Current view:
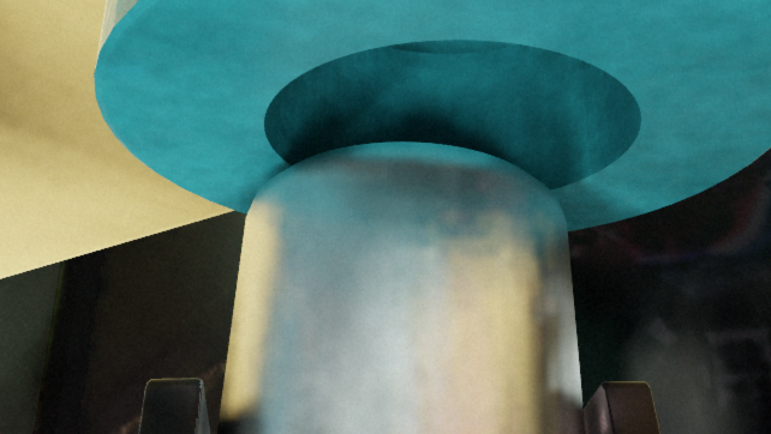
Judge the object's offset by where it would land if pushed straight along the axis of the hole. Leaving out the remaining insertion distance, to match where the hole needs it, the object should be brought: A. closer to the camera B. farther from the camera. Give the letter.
A

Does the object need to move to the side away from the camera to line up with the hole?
No

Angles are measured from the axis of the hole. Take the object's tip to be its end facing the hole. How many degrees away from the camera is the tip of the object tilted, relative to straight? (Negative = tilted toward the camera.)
5°

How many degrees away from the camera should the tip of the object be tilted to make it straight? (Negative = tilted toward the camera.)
-5°

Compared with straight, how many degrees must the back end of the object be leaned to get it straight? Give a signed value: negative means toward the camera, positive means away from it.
+5°

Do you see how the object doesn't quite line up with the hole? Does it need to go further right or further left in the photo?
It needs to go further right.

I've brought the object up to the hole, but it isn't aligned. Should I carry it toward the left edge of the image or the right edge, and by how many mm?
The right edge, 7 mm

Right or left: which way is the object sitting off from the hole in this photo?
left
